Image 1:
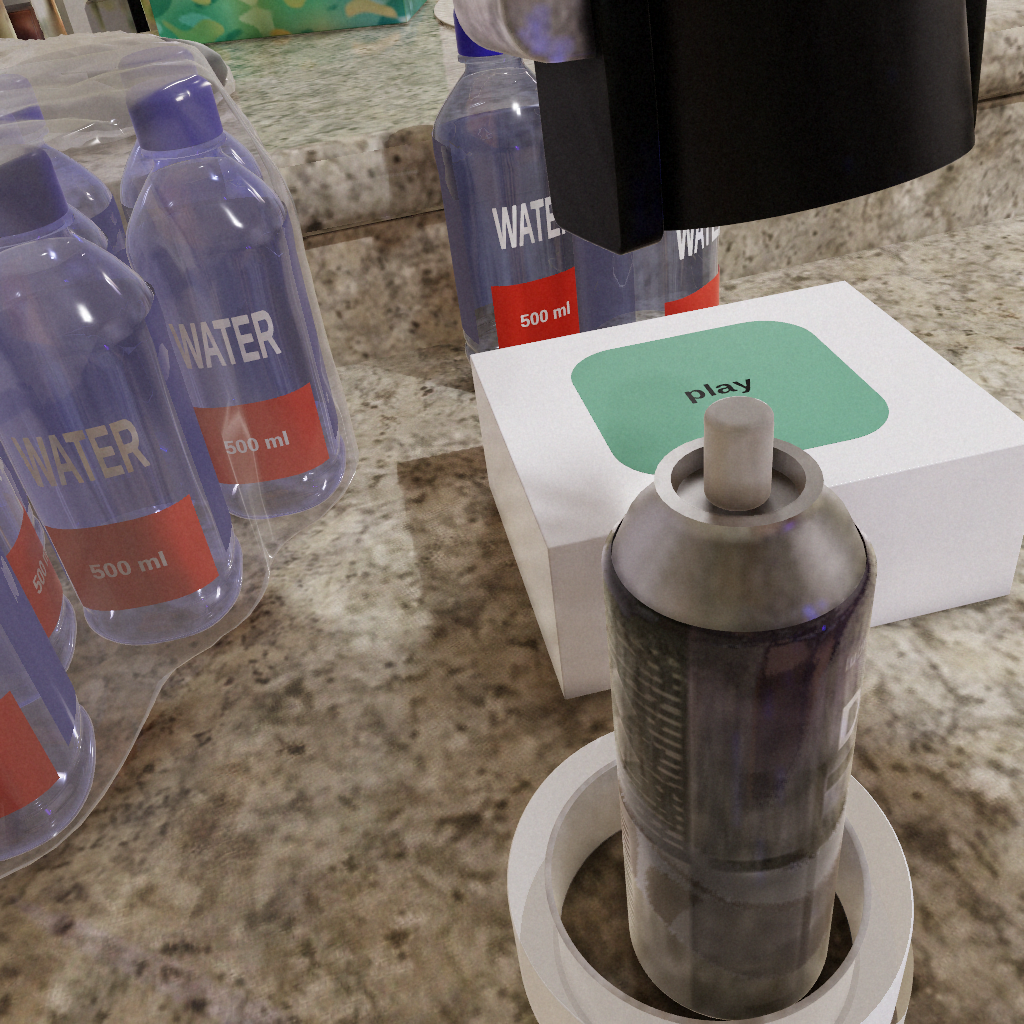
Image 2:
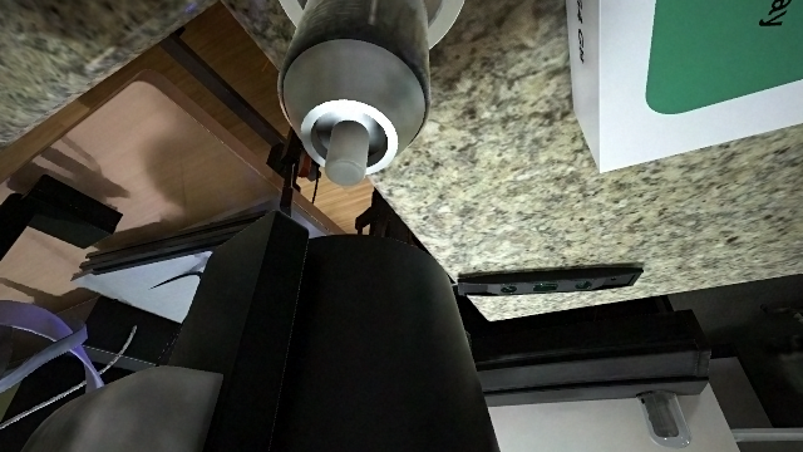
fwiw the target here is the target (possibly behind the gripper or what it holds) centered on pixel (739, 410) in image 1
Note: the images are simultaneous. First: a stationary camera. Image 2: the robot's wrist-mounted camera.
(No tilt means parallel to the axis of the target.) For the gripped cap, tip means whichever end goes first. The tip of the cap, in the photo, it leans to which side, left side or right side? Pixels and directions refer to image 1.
right
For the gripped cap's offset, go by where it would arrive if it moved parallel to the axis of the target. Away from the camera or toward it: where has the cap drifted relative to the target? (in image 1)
Away from it
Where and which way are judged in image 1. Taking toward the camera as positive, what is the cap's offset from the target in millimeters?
-4 mm
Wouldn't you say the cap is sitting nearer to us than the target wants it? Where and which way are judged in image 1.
No
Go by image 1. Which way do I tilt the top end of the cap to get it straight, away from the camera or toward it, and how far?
Toward the camera, 9 degrees
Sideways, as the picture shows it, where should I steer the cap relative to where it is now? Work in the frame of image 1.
Further left
